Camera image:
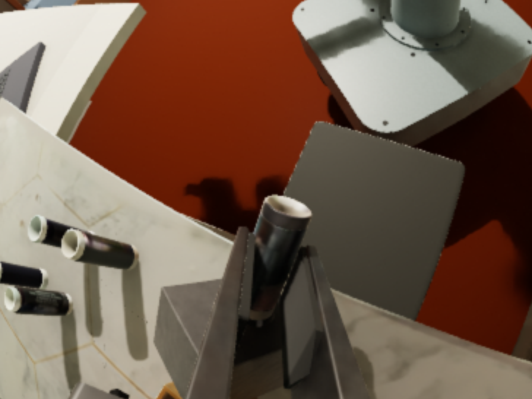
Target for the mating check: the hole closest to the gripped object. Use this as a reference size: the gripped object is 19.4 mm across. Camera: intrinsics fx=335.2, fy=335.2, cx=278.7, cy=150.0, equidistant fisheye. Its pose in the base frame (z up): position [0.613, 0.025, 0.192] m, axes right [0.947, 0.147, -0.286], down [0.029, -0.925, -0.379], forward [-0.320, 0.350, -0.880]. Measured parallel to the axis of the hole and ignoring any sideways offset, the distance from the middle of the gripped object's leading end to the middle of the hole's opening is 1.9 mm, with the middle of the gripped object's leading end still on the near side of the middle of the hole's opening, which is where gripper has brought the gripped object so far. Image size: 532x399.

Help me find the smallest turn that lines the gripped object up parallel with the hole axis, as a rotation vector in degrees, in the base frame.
[3, -1, -1]
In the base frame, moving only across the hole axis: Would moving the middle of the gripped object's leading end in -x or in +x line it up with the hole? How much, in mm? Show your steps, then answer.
Move right ≈ -0.4 mm, along [0.93, -0.20, -0.32]
Move away from the camera ≈ 0.3 mm, along [-0.16, 0.57, -0.81]
x: -0.4 × 0.93 + 0.3 × -0.16 = -0.4 mm
Answer: -x, 0.4 mm
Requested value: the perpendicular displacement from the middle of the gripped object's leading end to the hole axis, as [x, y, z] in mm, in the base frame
[-0.4, 0.3, -0.2]
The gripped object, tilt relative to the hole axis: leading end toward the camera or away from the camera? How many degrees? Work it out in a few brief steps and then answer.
Leading end at (252, 306)
50 mm back along its center line: (287, 209)
If it were straight, that would be at (287, 212)
The difference has a component of 3.2 px away from the camera
At about 1.09 px/mm, that's 3.2 / 1.09 = 2.9 mm
Its rear end leans asin(2.9 / 50) = 3° that way, so its leading end points toward the camera
Answer: toward, 3 deg
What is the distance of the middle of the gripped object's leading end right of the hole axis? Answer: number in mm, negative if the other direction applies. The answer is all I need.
0.4
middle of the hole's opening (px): (250, 308)
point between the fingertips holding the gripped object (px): (267, 267)
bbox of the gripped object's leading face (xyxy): [231, 292, 272, 320]
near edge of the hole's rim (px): (243, 324)
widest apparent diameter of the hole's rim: 51 px
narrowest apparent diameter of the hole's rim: 33 px
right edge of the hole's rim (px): (274, 316)
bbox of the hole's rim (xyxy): [225, 290, 274, 326]
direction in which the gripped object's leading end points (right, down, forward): [-0.31, 0.93, 0.21]
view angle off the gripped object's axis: 51 deg
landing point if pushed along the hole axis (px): (250, 308)
